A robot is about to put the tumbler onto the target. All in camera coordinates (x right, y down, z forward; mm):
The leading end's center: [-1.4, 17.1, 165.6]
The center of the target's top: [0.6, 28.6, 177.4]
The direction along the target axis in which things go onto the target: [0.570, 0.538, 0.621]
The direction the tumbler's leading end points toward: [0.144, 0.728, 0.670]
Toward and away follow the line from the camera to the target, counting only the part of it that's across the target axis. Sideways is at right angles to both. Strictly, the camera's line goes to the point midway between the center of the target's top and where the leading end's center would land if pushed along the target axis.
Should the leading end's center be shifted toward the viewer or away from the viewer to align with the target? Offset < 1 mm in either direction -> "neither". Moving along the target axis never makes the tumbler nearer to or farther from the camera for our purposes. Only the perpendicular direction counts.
away
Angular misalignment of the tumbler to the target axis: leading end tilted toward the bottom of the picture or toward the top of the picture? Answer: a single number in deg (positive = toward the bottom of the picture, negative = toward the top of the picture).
24
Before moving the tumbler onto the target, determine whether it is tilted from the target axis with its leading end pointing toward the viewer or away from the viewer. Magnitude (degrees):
away, 13°
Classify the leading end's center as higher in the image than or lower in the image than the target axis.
higher
